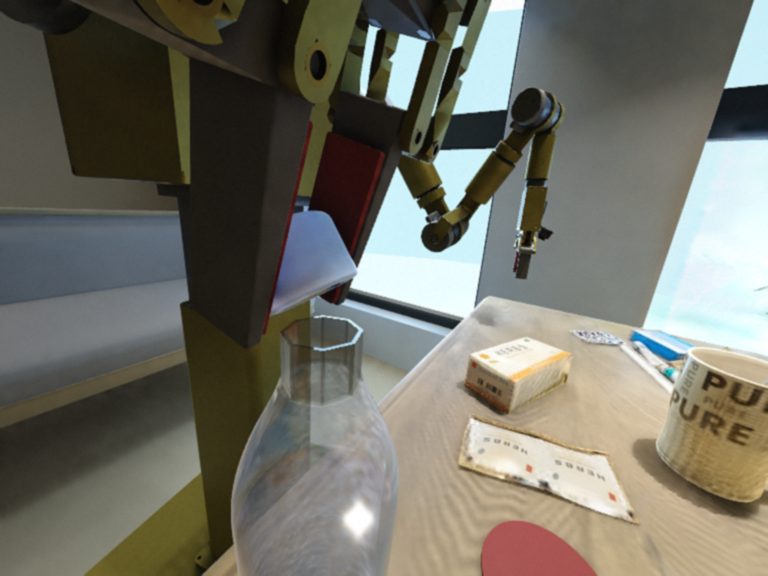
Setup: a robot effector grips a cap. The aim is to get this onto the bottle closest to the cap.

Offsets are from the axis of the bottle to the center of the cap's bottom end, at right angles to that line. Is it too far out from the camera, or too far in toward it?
Too far out from the camera, 1.8 mm.

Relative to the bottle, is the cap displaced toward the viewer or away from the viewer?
Away from the viewer

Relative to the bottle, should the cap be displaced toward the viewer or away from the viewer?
Toward the viewer

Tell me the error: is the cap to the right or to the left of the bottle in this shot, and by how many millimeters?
To the left, 2.8 millimeters

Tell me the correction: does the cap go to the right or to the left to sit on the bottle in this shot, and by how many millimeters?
To the right, 2.8 millimeters

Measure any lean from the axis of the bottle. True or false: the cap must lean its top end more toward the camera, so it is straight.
True

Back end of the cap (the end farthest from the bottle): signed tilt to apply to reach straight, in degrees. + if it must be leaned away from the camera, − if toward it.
-20°

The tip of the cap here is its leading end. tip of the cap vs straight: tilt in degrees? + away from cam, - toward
-20°

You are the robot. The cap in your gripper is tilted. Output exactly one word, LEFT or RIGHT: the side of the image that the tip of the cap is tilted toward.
RIGHT

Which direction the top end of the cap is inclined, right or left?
It is inclined to the left.
